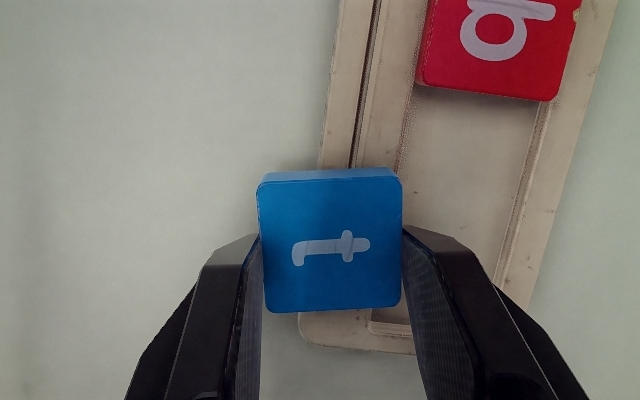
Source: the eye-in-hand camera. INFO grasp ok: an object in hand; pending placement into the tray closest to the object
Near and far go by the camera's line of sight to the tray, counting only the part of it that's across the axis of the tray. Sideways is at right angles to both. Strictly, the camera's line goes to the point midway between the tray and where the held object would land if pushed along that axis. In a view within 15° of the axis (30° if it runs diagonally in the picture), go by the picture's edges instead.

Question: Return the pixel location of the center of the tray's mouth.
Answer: (453, 223)
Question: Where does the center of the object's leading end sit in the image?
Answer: (329, 233)
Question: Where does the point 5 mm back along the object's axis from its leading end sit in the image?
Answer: (330, 240)
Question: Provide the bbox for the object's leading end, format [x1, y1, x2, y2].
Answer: [258, 166, 395, 295]
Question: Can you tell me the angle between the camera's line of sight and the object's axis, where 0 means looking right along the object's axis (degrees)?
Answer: 21
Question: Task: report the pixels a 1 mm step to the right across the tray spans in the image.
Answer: 4.0
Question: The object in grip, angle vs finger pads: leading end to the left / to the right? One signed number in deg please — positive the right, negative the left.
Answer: +1
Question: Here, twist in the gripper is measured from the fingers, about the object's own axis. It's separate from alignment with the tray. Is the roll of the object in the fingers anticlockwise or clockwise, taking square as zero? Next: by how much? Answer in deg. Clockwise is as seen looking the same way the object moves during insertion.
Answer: 1 degree anticlockwise
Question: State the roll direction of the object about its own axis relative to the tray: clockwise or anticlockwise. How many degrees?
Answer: 10 degrees anticlockwise
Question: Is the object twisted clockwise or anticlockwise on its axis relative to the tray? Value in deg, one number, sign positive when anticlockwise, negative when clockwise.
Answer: +10
